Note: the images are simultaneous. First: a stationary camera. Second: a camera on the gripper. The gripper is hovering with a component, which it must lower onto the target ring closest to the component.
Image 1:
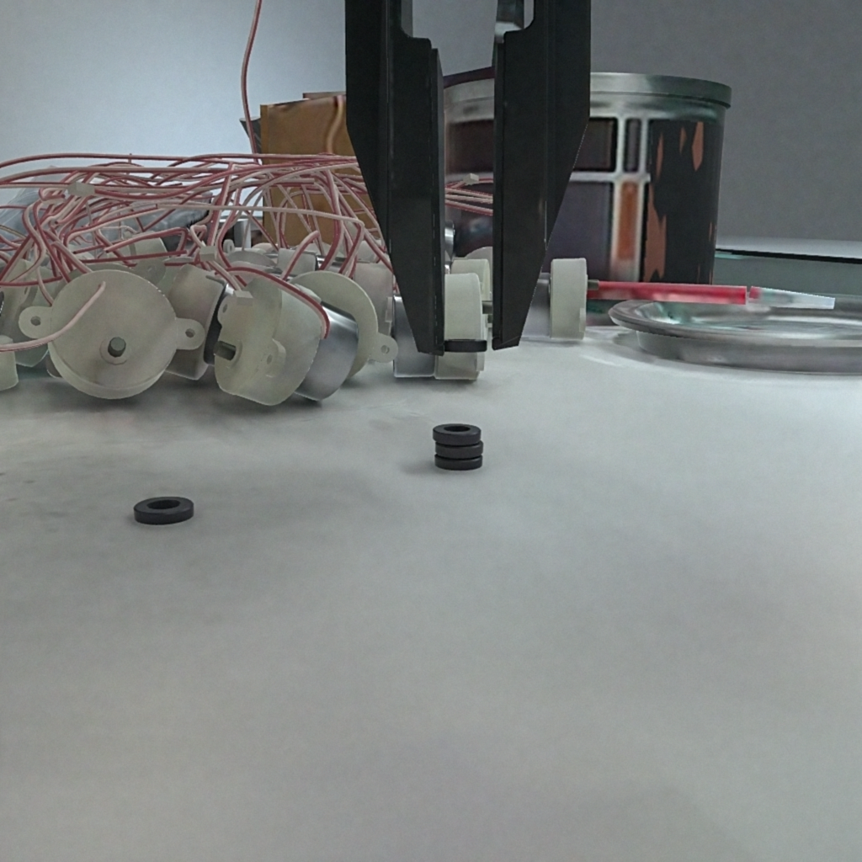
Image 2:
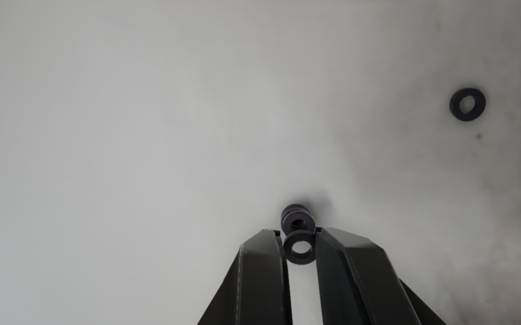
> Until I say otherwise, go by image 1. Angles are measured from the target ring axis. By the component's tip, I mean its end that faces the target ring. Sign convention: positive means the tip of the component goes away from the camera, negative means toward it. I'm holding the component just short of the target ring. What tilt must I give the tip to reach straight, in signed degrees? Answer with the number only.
5
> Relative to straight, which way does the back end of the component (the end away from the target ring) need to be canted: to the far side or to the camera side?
Camera side
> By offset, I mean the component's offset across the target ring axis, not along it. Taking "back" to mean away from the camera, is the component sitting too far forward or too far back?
too far forward
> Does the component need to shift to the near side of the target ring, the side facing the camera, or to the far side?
far
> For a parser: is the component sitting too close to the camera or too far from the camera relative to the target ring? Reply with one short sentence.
It is too close to the camera.
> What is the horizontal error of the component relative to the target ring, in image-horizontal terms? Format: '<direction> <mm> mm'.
right 0.7 mm
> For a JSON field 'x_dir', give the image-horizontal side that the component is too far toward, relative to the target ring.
right
